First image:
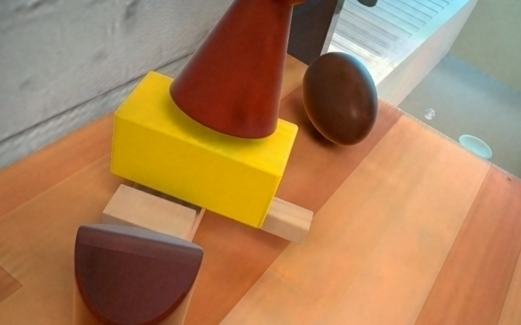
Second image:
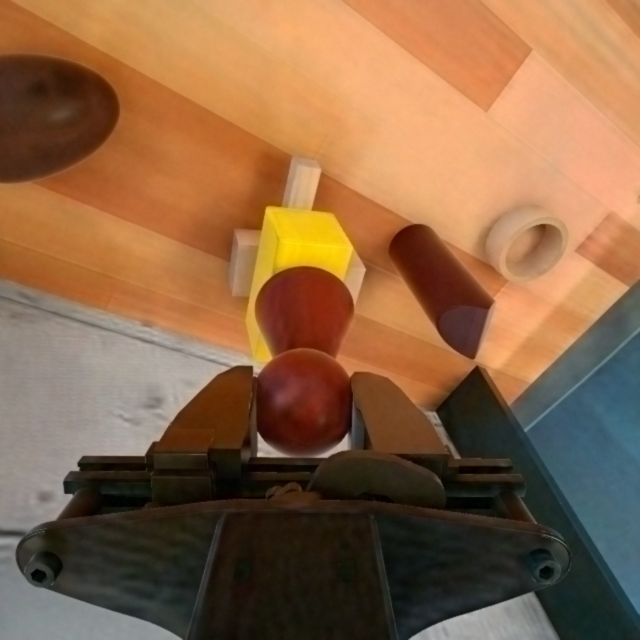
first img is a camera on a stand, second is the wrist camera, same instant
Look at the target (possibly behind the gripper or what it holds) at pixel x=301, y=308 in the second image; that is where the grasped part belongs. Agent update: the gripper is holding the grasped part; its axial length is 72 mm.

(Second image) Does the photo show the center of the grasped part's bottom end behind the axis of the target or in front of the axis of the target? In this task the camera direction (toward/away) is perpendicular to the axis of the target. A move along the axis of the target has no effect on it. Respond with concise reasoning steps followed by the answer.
The second image: leading end at x=304, y=310, target at x=301, y=308
The first image: leading end at x=223, y=108, target at x=212, y=118
Let g be the gap along the axis, d the offset away from the second image's camera, and s the offset to the right in the second image
s ≈ 0.9 mm
In the second image it looks 1.3 mm out along the axis: 0.62 g + 0.79 d = 1.3
In the first image it looks 4.3 mm out along the axis: 0.79 g - 0.19 d - 0.59 s = 4.3
Solving: g = 5.5 mm, d = -2.7 mm
So: In front
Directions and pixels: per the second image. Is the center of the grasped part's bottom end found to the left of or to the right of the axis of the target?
Right
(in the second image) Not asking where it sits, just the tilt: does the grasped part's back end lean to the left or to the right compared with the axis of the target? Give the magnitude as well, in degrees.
Left, 10°
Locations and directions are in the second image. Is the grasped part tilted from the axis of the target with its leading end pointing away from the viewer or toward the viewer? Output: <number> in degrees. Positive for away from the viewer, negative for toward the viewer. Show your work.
Leading end at x=304, y=310
50 mm back along its center line: x=303, y=390
If it were straight, that would be at x=338, y=403
The difference has a component of 19.8 px toward the viewer
At about 2.17 px/mm, that's 19.8 / 2.17 = 9.1 mm
Its back end leans asin(9.1 / 50) = 10° that way, so its leading end points away from the viewer
So: +10
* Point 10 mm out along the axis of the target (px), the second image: x=306, y=323
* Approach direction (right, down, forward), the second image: [-0.24, -0.60, 0.77]
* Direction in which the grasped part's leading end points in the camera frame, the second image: [-0.02, -0.51, 0.86]
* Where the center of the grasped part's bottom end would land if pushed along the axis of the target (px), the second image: x=301, y=302
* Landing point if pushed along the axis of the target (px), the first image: x=220, y=120
